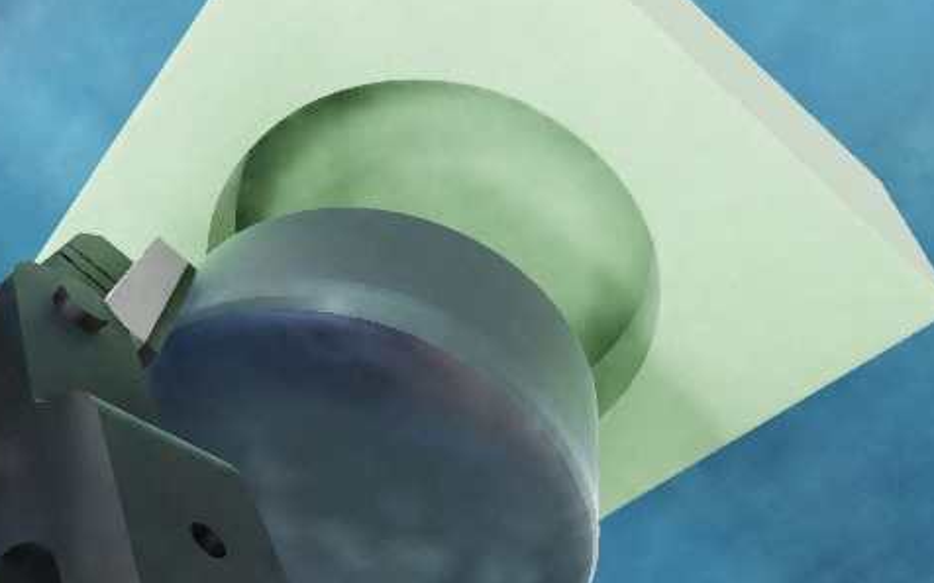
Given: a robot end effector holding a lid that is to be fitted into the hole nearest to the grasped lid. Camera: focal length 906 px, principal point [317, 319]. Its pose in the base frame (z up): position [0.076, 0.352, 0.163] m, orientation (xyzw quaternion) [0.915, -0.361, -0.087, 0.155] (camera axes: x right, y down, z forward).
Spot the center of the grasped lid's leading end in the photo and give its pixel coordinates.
[368, 404]
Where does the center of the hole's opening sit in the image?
[420, 301]
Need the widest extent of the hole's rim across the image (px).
457 px
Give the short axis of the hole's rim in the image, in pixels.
385 px
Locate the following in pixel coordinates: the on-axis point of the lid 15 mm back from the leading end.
[343, 477]
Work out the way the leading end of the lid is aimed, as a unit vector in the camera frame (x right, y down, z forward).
[0.26, -0.54, 0.80]
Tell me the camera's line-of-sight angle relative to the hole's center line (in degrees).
33.6 degrees
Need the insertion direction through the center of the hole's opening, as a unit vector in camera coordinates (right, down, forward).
[0.23, -0.55, 0.80]
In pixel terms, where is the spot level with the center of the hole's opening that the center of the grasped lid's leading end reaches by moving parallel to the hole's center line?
[389, 336]
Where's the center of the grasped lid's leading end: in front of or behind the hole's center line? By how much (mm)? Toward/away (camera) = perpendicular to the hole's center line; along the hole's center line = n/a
Behind, 7.8 mm
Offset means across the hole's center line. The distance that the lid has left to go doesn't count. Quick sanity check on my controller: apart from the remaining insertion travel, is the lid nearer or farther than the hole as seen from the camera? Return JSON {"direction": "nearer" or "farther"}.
{"direction": "farther"}
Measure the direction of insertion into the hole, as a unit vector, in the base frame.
[0.30, 0.04, -0.95]
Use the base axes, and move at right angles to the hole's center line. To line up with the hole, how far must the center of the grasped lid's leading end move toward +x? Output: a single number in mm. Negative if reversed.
7.8
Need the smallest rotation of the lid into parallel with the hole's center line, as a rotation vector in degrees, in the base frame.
[1, 0, 0]
